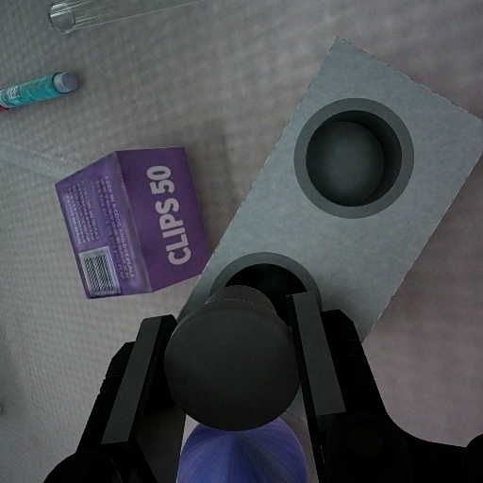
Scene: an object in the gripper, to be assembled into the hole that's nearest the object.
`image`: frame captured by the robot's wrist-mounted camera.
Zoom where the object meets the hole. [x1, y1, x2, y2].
[140, 150, 420, 430]
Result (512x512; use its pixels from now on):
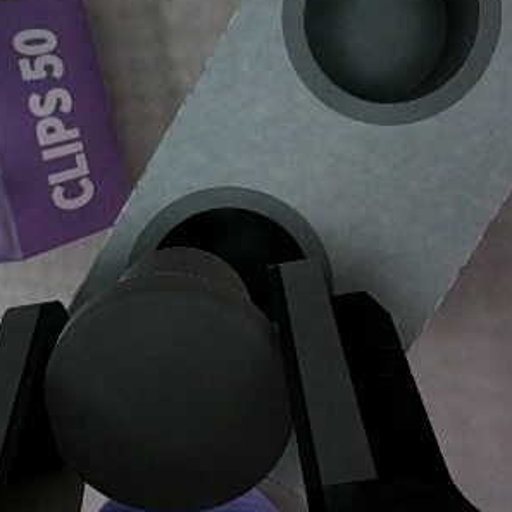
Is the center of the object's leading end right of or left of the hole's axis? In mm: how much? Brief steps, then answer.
Leading end at [182, 309], hole at [228, 290]
Gap along the axis ≈ 2.0 mm
Pushed straight in, it lands at [182, 306]
Its miss has a component of 45.7 px left
Scale that way ≈ 6.47 px/mm
Offset = 45.7 / 6.47 = 7.1 mm
Answer: Left, 7.1 mm
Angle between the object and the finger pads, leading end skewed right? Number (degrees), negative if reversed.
0
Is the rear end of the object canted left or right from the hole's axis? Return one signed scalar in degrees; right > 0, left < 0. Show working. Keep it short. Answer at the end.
Leading end at [182, 309]
20 mm back along its center line: [172, 376]
If it were straight, that would be at [175, 352]
The difference has a component of 2.9 px left
At about 7.83 px/mm, that's 2.9 / 7.83 = 0.4 mm
Its rear end leans asin(0.4 / 20) = 1° that way, so its leading end points right
Answer: -1
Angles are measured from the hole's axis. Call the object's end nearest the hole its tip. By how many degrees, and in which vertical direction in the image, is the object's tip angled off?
9° up
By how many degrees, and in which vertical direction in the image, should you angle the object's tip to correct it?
9° down
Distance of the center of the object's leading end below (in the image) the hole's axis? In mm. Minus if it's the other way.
2.6
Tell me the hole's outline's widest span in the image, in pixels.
168 px
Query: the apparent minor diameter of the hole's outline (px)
163 px
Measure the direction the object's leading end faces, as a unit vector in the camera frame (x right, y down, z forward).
[0.06, -0.25, 0.97]
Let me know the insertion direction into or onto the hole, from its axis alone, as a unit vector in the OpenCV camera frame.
[0.04, -0.09, 1.00]
